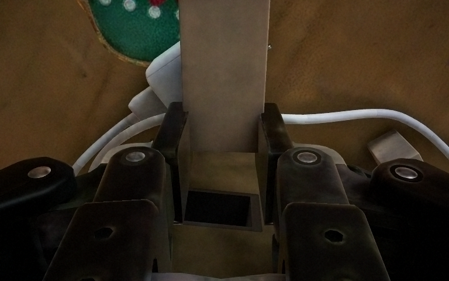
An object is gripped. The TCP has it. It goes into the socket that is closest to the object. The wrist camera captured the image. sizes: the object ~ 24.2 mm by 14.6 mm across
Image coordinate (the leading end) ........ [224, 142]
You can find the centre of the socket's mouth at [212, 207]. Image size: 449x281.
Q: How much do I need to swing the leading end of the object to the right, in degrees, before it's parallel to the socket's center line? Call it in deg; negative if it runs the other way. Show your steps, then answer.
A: Leading end at [224, 142]
30 mm back along its center line: [224, 50]
If it were straight, that would be at [234, 51]
The difference has a component of 9.2 px to the left
At about 3.39 px/mm, that's 9.2 / 3.39 = 2.7 mm
Its rear end leans asin(2.7 / 30) = 5° that way, so its leading end points to the right
So: -5
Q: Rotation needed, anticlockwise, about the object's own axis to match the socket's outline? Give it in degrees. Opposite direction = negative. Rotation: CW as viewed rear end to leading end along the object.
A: 1
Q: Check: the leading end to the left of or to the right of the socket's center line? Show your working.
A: Leading end at [224, 142], socket at [212, 207]
Gap along the axis ≈ 24.2 mm
Pushed straight in, it lands at [217, 203]
Its miss has a component of 4.8 px to the right
Scale that way ≈ 2.82 px/mm
Offset = 4.8 / 2.82 = 1.7 mm
So: right
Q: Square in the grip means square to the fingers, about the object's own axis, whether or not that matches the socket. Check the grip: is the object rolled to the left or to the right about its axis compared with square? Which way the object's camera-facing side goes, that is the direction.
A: left
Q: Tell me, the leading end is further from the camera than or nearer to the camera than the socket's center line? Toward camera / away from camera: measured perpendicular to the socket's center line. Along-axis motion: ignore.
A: further
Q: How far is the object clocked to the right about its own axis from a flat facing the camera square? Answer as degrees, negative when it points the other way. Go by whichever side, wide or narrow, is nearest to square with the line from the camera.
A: -3
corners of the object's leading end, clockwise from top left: [190, 132], [260, 134], [261, 153], [184, 151]
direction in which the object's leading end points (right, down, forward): [-0.01, 0.91, 0.42]
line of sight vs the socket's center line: 54 deg
